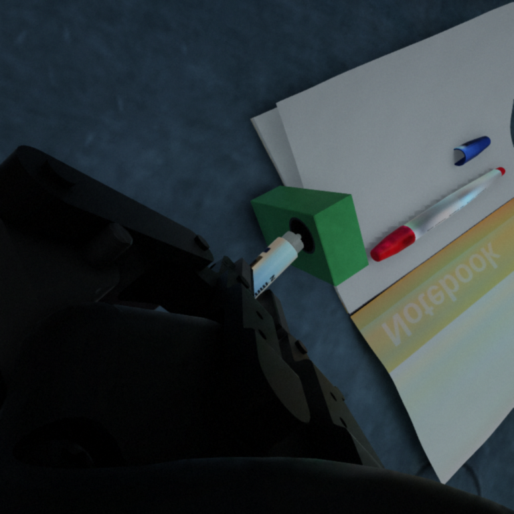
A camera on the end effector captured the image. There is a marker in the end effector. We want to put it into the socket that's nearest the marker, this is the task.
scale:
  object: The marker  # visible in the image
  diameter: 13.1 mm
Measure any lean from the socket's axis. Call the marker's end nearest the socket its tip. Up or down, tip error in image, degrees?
Up 13.3°

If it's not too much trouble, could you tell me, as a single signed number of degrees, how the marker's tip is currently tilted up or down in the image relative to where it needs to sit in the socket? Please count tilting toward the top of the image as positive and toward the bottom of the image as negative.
+13.3°

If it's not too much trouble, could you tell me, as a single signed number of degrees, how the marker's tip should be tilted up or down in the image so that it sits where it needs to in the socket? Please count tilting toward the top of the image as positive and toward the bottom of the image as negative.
-13.3°

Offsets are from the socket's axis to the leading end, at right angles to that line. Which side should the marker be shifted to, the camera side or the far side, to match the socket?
The far side, 7.6 mm.

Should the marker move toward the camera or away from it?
away

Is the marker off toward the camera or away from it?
toward

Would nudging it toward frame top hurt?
Yes

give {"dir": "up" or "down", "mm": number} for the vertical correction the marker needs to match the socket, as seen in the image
{"dir": "down", "mm": 0.8}

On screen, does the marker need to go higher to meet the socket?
No
